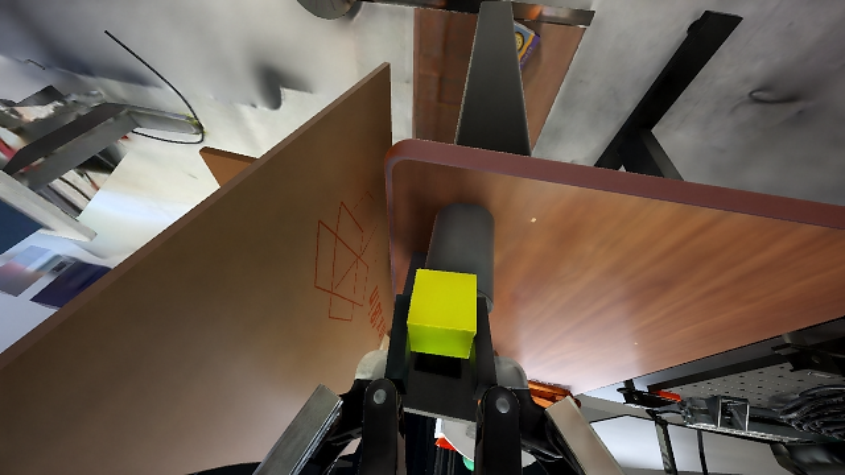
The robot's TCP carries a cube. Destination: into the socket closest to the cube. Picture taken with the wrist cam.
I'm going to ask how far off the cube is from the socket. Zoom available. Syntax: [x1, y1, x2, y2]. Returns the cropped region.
[380, 270, 520, 410]
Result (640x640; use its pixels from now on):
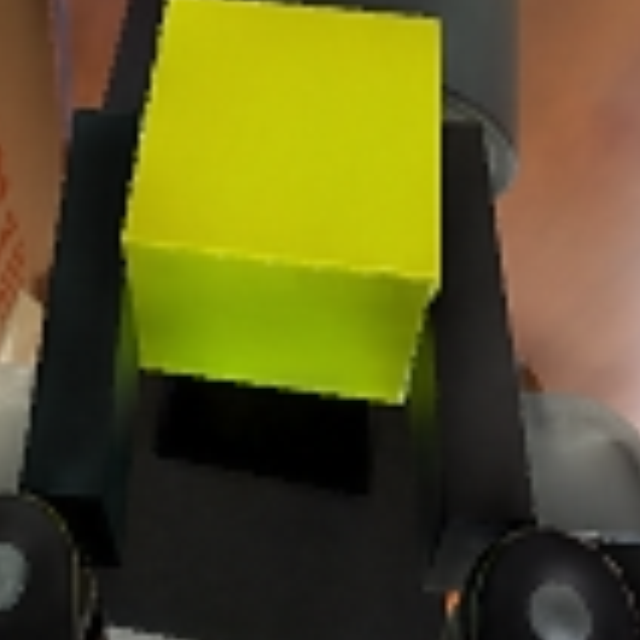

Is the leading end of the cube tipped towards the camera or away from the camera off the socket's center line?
Towards

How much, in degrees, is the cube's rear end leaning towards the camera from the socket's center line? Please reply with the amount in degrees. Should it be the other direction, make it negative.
-5

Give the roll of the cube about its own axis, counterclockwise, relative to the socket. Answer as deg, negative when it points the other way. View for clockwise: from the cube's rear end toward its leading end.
2

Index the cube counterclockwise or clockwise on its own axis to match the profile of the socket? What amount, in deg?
2 degrees clockwise

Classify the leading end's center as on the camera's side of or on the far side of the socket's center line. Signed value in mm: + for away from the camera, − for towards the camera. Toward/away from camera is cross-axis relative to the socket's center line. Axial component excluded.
-2.8

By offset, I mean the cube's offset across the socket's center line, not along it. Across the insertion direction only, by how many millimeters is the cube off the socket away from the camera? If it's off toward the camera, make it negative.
-2.8 mm

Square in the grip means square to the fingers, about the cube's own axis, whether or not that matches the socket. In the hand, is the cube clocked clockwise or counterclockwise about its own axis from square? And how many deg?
5 degrees clockwise

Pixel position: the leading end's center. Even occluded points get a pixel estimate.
(281, 260)

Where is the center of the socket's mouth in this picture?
(273, 361)

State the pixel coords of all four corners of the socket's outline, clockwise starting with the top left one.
(189, 241), (387, 275), (369, 496), (149, 454)

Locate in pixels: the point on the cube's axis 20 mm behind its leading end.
(288, 173)

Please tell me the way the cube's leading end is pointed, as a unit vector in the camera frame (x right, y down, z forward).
[0.02, 0.69, 0.72]

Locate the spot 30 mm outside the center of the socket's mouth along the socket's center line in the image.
(280, 290)

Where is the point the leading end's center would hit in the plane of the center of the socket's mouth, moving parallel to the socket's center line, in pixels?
(270, 380)

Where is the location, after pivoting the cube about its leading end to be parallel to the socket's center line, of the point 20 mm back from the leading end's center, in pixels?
(287, 189)
